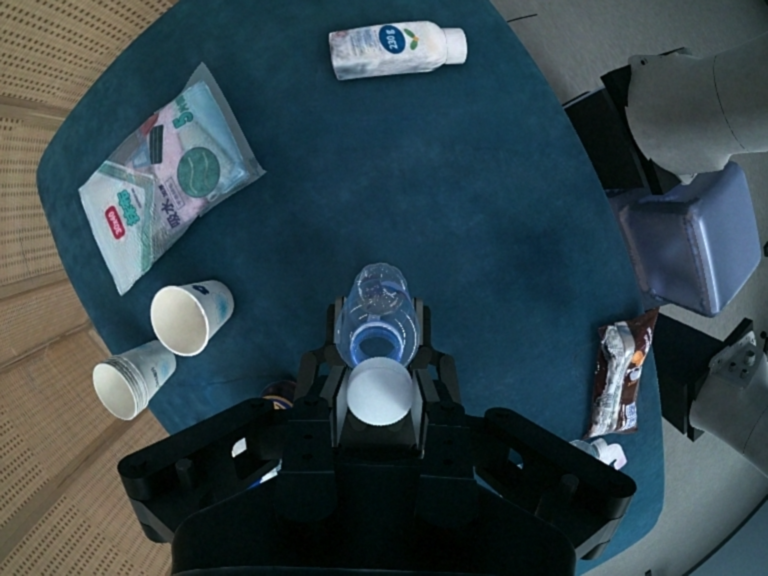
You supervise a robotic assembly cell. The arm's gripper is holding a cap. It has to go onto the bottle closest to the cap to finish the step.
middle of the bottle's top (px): (376, 356)
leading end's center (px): (380, 386)
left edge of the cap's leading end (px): (347, 384)
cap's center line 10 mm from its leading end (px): (379, 395)
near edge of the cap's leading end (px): (381, 356)
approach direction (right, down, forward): [0.01, -0.22, 0.98]
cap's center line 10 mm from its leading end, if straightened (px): (379, 397)
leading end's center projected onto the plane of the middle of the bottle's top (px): (380, 361)

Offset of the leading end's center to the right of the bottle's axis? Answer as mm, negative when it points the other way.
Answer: 3

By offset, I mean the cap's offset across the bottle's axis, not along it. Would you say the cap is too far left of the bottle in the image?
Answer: No

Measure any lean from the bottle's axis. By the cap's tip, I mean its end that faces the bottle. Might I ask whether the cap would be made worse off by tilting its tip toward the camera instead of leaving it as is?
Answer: No

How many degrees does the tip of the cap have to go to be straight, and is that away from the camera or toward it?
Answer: 4°, toward the camera

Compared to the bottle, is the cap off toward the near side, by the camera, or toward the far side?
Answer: Toward the far side, 3 mm.

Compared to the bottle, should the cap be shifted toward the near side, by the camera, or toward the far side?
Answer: Toward the near side, 3 mm.
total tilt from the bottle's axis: 5 degrees
